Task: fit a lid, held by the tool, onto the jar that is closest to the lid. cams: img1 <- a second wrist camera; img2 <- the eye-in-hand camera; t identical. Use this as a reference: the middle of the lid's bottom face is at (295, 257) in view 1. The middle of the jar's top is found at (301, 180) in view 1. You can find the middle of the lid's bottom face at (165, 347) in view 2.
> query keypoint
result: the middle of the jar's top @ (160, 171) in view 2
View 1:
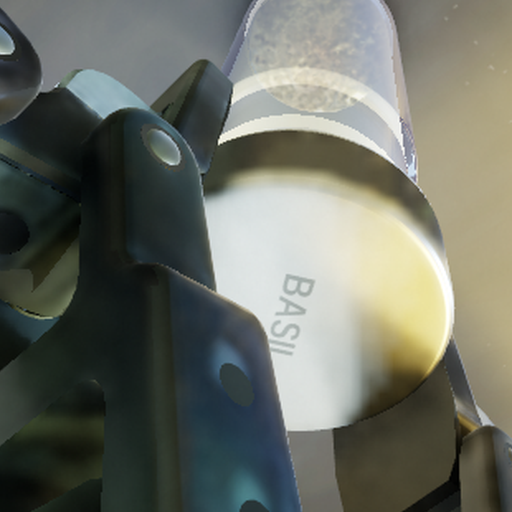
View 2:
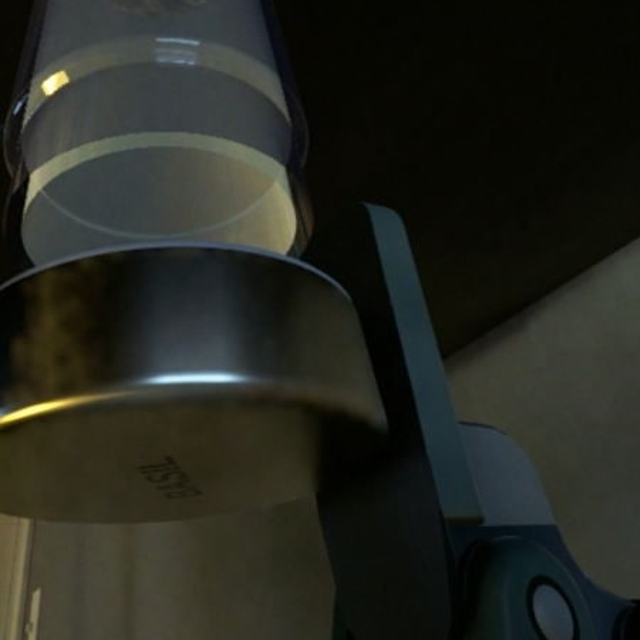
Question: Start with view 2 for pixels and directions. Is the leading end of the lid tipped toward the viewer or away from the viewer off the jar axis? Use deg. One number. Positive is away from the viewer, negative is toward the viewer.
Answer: -1
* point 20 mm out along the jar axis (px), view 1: (292, 245)
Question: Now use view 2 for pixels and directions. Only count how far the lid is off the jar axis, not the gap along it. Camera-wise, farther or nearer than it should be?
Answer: Farther
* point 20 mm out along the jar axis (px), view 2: (163, 295)
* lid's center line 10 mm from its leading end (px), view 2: (168, 438)
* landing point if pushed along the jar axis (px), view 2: (160, 181)
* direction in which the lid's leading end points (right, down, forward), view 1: [0.05, -0.46, 0.89]
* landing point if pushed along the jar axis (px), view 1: (306, 171)
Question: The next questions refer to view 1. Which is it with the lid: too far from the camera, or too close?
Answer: Too close to the camera, 2.2 mm.
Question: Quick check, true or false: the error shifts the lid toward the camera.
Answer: True
